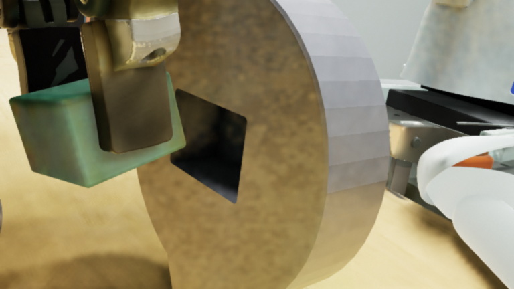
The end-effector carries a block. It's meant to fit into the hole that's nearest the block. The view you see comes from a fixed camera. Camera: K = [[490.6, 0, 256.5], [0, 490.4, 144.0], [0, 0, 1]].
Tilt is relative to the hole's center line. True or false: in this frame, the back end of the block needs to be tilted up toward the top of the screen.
True

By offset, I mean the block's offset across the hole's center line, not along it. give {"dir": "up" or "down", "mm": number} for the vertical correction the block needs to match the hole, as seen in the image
{"dir": "down", "mm": 13.8}

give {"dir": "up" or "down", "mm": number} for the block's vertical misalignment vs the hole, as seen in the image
{"dir": "up", "mm": 13.8}

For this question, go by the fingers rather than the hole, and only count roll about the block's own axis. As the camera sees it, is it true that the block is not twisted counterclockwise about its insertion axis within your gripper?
No

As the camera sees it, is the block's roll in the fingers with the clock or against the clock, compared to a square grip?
against the clock

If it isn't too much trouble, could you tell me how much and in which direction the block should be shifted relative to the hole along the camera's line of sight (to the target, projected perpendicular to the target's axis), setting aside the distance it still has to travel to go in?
12.4 mm toward the camera

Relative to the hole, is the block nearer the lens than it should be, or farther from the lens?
Farther

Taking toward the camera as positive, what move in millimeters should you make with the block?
12.4 mm

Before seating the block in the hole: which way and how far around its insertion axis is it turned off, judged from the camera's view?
counterclockwise 12°

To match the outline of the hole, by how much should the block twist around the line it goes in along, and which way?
Clockwise, 12°.

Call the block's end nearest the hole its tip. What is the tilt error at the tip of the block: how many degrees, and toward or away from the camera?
5° away from the camera

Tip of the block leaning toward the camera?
No
